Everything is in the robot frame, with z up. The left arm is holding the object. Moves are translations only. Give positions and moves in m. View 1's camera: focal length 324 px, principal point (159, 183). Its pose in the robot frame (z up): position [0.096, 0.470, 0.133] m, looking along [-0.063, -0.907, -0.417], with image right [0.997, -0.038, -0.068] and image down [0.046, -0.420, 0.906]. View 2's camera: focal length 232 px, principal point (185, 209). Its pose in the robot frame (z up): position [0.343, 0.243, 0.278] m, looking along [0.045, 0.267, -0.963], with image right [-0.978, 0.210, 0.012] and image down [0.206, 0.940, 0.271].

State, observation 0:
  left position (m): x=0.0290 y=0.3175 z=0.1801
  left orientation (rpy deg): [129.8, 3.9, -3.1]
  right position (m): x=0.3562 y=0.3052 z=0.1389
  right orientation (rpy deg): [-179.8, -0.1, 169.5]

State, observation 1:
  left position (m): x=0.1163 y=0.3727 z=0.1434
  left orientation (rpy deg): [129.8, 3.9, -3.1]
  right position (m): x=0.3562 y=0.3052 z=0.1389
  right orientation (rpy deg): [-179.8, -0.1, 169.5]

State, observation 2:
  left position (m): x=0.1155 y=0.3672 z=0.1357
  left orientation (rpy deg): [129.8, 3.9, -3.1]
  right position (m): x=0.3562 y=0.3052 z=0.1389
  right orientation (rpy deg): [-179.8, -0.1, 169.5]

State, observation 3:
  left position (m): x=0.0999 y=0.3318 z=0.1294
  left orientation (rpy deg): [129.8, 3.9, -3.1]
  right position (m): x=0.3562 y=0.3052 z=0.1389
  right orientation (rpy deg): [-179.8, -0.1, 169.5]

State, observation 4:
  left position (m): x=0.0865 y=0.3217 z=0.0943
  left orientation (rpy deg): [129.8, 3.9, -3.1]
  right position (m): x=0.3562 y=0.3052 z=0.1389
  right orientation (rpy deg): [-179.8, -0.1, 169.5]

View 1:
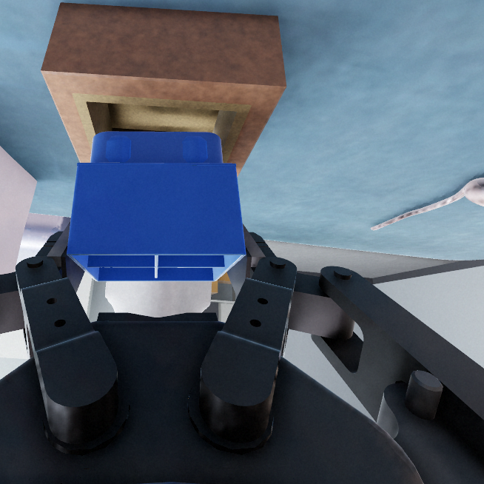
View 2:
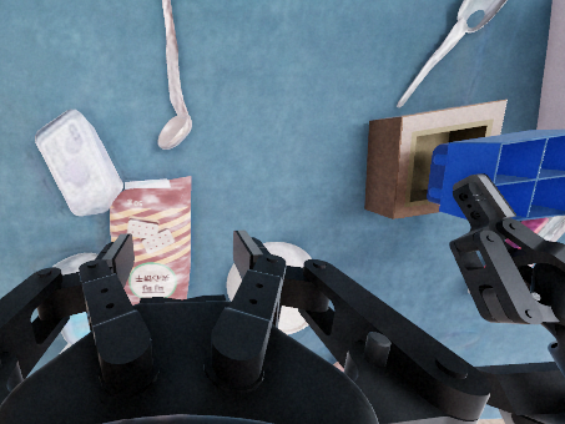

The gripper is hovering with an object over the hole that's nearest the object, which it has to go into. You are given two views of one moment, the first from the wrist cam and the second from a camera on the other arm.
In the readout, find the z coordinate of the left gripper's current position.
0.0943

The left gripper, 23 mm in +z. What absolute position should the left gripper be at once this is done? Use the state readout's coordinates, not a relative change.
x=0.0865 y=0.3217 z=0.1173

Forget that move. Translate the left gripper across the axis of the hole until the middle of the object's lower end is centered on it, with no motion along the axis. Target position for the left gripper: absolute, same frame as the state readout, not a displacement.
x=0.0871 y=0.3174 z=0.0943
